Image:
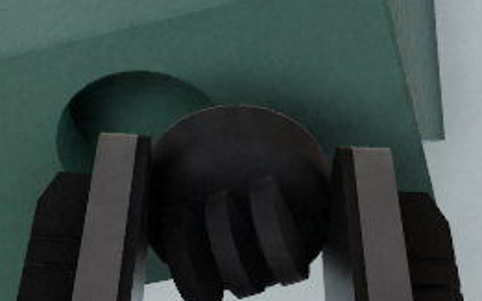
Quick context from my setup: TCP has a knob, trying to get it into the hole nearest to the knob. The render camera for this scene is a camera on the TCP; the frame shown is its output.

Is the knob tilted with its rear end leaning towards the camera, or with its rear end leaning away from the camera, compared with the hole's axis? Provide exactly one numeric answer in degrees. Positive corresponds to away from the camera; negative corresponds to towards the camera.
0.3

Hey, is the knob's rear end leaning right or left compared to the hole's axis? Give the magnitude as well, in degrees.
Right, 0.8 degrees

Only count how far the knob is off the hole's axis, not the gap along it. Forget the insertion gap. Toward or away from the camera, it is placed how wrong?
Too much toward the camera

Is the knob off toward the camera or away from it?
toward

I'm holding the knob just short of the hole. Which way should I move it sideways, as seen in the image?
Left.

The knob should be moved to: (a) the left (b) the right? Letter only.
a

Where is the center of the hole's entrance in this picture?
(143,146)

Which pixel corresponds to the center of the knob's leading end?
(236,180)

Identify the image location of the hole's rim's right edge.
(232,155)

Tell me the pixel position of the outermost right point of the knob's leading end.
(330,188)

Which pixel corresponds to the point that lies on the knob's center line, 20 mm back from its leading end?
(236,275)

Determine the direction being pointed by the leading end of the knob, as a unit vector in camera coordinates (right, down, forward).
[0.05, -0.50, 0.87]

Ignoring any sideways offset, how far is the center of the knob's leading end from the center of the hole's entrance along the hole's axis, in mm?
12 mm

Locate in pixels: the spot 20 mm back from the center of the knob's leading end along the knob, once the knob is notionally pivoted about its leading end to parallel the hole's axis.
(234,274)

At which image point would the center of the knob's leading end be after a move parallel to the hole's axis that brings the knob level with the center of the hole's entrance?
(237,133)
